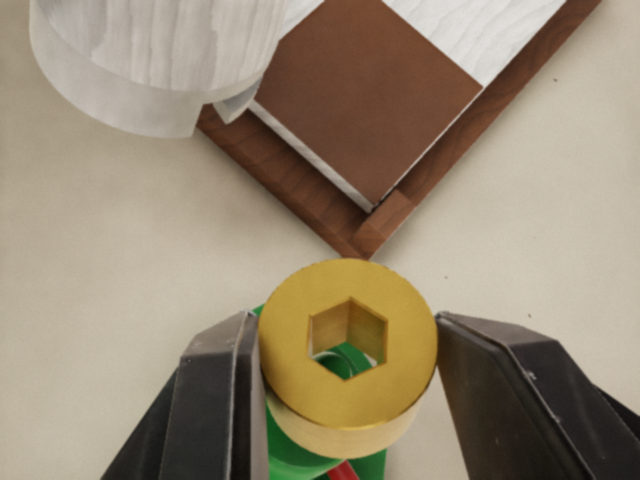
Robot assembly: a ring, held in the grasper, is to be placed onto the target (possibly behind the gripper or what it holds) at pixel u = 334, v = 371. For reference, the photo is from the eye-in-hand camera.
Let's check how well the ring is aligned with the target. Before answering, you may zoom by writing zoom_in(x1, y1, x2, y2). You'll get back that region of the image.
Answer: zoom_in(260, 260, 480, 480)
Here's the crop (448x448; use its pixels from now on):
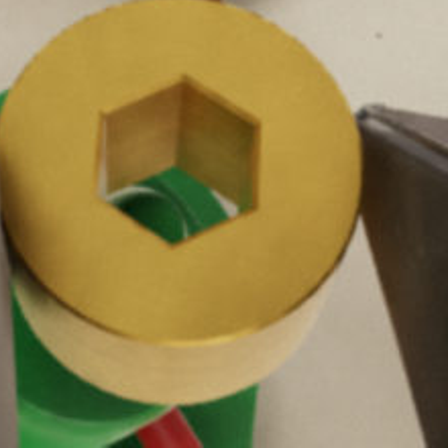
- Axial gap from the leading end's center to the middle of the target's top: 5 mm
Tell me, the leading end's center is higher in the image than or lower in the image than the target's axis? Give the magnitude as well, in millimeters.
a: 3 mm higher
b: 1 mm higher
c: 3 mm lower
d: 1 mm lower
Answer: c
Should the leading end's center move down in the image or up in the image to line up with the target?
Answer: Up
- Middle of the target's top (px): (151, 226)
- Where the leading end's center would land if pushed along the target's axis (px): (147, 258)
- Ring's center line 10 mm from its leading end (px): (174, 194)
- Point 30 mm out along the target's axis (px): (303, 92)
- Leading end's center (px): (169, 239)
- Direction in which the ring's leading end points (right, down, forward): [0.00, 0.51, 0.86]
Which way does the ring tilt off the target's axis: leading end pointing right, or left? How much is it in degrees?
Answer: 18 degrees right
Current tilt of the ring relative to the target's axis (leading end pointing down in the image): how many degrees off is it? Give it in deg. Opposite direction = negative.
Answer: +2
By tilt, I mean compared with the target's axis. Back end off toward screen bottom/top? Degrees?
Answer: Toward screen top, 2°
